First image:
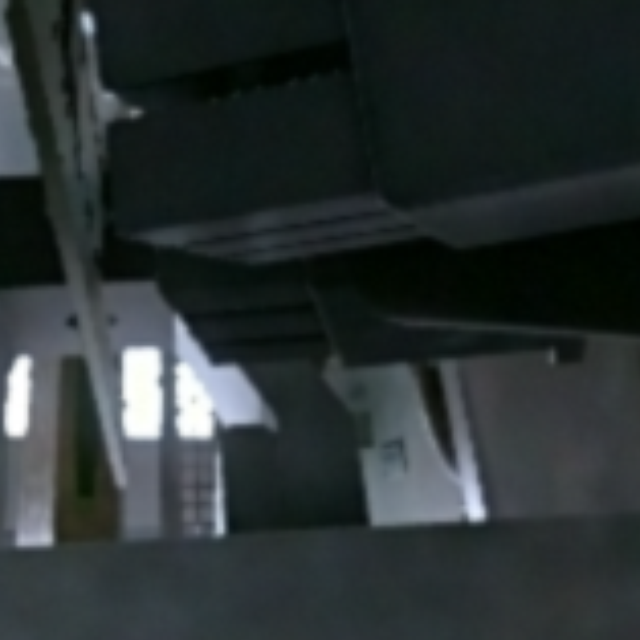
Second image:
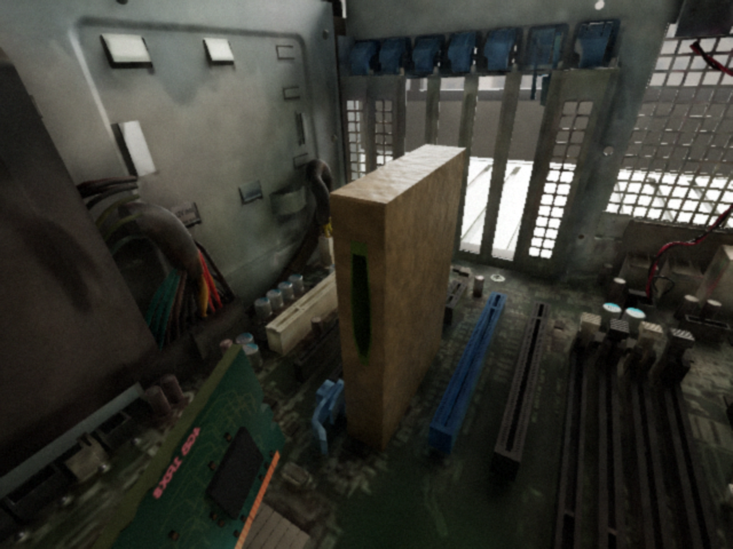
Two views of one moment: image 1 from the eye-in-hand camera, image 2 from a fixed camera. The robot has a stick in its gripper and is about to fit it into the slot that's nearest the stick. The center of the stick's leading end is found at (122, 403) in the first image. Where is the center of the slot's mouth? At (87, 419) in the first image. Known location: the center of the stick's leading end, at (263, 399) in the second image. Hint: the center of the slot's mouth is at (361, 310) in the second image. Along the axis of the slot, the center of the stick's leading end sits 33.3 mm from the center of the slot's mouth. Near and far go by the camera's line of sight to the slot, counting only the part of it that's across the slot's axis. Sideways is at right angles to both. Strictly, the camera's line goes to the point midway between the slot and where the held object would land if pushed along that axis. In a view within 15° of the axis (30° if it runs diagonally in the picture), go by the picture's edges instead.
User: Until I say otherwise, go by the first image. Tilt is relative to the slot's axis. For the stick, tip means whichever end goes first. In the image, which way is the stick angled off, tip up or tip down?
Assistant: Tip down

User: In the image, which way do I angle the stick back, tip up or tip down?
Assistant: Tip up

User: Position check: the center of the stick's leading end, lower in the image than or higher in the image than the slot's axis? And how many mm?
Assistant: Lower, 2.8 mm

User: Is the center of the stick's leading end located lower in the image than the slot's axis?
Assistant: Yes

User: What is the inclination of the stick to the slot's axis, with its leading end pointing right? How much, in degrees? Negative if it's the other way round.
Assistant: +16

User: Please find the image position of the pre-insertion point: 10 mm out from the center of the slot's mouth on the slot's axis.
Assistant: (96, 410)

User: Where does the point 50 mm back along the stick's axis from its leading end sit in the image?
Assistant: (102, 293)

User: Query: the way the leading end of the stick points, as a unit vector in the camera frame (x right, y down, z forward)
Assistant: [0.01, 0.53, 0.85]

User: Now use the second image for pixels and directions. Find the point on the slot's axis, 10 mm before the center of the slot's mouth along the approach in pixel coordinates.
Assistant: (339, 334)

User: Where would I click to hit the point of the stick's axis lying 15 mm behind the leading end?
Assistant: (216, 492)

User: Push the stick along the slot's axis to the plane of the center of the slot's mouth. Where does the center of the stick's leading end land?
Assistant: (359, 301)

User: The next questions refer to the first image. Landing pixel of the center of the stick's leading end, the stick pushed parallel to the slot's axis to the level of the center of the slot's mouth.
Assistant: (88, 432)
